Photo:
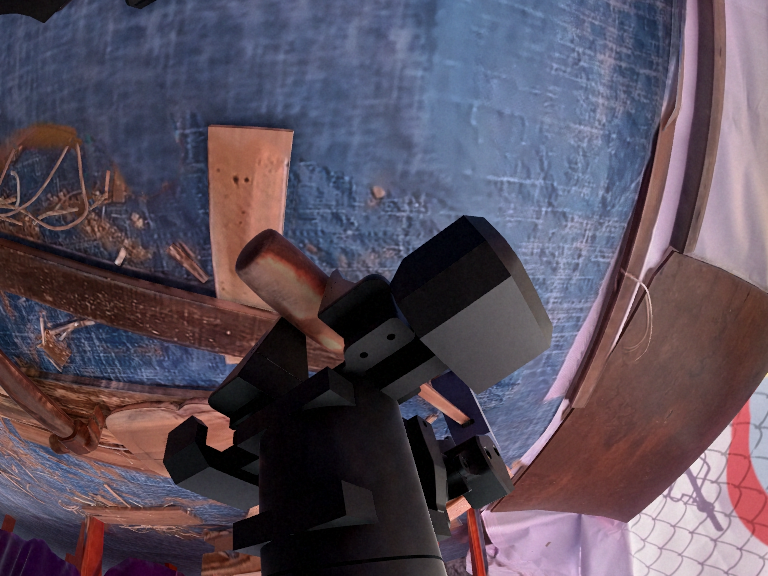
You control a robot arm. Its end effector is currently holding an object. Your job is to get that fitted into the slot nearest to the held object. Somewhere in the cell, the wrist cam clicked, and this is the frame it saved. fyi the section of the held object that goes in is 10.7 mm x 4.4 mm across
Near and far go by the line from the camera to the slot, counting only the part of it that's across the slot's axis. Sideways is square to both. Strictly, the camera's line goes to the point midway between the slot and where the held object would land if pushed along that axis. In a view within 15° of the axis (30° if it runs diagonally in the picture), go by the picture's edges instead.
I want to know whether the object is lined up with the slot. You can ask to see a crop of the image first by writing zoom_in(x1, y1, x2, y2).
zoom_in(410, 360, 510, 460)
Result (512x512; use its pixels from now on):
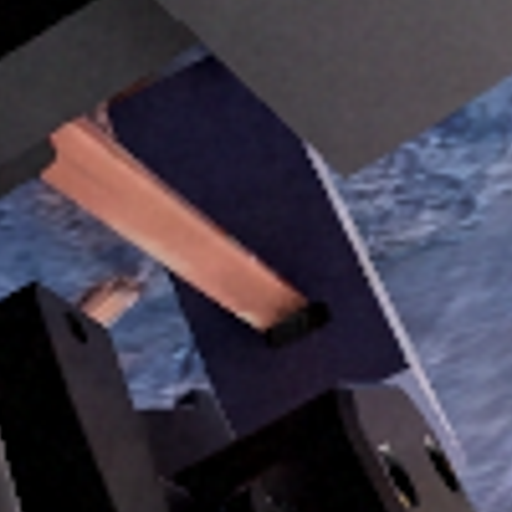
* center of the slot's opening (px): [297, 325]
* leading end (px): [285, 315]
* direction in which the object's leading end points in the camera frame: [0.57, 0.59, 0.58]
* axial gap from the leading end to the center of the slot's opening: 1.9 mm
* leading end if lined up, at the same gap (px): [295, 320]
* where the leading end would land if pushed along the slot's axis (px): [288, 320]
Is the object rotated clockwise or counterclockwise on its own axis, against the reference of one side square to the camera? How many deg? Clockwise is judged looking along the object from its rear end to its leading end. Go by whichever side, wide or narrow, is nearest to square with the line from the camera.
24.2° clockwise
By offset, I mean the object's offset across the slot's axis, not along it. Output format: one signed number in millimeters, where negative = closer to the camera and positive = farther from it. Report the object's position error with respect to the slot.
2.1
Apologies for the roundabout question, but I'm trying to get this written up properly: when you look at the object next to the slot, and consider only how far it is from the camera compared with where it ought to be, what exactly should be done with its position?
Move it closer to the camera
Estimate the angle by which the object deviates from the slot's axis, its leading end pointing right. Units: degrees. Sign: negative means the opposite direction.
9.1
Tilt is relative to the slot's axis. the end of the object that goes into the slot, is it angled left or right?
right
